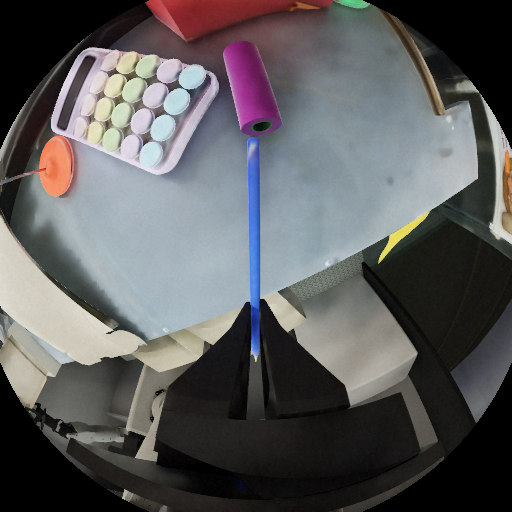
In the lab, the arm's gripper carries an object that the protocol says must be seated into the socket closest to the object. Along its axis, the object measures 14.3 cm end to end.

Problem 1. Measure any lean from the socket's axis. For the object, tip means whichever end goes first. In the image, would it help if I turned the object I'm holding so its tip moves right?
No

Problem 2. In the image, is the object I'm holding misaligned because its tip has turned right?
Yes

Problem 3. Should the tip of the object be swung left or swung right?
It should be swung left.

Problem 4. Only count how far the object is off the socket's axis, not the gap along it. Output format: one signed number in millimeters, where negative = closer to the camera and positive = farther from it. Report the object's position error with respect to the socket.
-4.1

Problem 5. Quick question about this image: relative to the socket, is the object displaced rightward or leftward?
It's displaced leftward.

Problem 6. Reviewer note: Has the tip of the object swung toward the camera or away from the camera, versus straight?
The tip has swung 7° toward the camera.
